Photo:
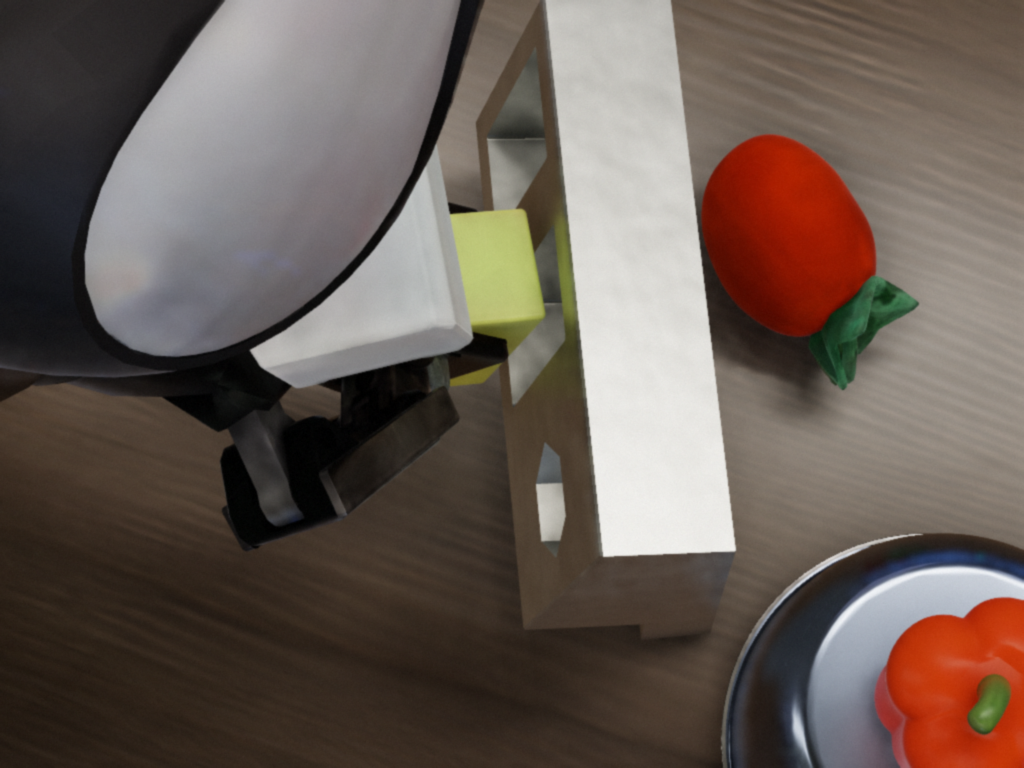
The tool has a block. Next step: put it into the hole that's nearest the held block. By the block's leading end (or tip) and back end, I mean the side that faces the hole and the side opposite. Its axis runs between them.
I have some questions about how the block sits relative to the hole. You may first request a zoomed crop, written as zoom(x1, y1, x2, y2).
zoom(300, 0, 730, 430)
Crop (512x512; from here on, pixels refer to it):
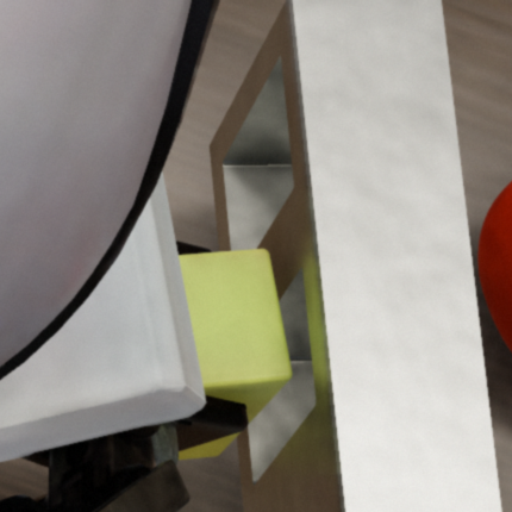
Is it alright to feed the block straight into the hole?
No. Tilt the block's back end 4 degrees up in the image and 4 degrees farther from the camera, pivoting on its leading end. Move the block 0.56 cm down in the image and 0.77 cm closer to the camera. Then push it straight in.
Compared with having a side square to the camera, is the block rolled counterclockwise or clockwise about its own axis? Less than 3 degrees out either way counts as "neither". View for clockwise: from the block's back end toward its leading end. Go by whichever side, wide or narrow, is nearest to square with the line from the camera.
counterclockwise
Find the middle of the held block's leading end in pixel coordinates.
[245, 355]
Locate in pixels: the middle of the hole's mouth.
[277, 380]
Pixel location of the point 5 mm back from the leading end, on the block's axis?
[223, 357]
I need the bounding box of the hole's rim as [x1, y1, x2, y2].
[241, 265, 316, 486]
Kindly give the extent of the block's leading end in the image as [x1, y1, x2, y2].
[199, 246, 295, 457]
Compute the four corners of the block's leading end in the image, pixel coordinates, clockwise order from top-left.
[269, 246], [295, 378], [222, 457], [199, 334]
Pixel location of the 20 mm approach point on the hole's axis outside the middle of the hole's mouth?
[187, 382]
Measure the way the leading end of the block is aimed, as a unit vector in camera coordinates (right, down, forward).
[0.95, -0.10, 0.30]
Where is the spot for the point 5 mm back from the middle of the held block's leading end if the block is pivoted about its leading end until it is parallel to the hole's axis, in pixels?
[222, 355]
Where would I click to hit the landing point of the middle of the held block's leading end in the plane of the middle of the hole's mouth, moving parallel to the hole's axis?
[268, 355]
